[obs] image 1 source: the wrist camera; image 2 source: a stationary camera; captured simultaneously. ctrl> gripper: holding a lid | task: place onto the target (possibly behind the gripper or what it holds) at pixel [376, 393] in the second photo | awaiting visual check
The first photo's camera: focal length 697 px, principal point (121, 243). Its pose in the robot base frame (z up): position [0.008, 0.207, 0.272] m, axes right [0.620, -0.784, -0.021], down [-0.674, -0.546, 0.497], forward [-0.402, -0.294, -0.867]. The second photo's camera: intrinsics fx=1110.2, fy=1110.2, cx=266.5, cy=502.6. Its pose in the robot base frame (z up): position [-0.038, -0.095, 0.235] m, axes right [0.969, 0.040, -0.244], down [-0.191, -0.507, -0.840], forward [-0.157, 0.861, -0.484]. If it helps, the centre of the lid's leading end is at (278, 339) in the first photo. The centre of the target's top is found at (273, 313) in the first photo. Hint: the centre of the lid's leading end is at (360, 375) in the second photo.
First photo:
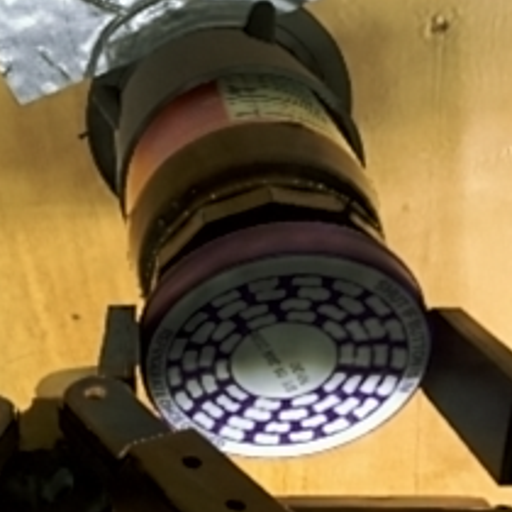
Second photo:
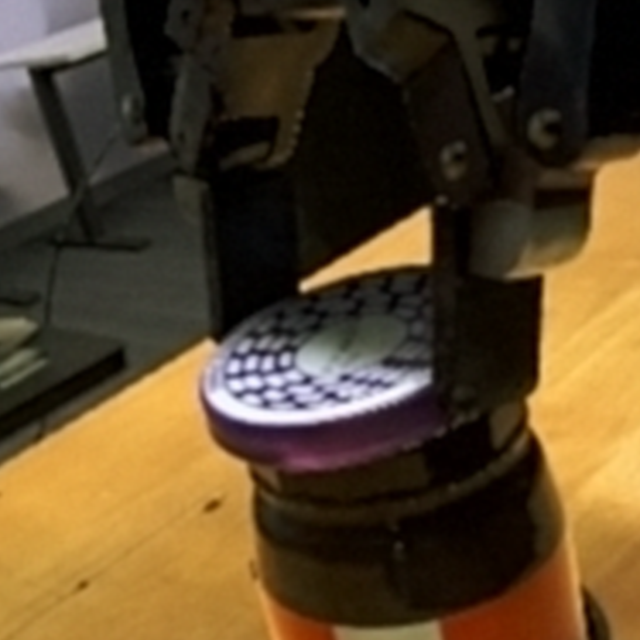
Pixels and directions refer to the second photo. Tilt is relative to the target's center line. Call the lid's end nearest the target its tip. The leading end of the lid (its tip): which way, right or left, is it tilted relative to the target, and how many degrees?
Right, 4°

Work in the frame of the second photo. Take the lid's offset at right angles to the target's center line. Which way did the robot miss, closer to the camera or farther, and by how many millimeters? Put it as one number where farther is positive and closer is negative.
-2.3 mm

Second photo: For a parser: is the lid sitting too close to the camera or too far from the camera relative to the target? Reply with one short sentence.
It is too close to the camera.

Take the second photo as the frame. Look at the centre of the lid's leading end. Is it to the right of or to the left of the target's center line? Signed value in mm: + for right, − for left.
-2.5

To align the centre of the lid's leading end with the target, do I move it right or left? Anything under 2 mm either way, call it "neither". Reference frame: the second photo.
right

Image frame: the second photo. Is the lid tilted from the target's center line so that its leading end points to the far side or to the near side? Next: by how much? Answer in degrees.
3° to the far side

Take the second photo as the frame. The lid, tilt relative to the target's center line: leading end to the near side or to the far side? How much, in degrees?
3° to the far side

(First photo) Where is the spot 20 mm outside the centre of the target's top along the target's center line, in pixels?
(289, 367)

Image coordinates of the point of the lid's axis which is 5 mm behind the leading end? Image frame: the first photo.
(281, 354)

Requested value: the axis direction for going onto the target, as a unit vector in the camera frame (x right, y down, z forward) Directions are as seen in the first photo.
[0.02, -0.50, 0.87]

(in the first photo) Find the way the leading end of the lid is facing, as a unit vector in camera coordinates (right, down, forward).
[0.01, -0.57, 0.82]

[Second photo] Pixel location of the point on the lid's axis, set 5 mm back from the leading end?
(353, 355)

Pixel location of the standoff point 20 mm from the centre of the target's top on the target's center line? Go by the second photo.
(356, 305)

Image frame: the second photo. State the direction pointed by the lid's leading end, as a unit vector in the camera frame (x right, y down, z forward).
[0.31, 0.79, 0.52]

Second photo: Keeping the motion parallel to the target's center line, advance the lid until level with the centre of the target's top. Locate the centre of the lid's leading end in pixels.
(365, 400)

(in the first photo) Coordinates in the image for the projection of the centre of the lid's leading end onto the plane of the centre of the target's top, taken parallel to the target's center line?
(273, 324)

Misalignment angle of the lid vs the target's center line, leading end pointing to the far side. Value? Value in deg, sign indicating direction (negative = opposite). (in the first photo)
-5
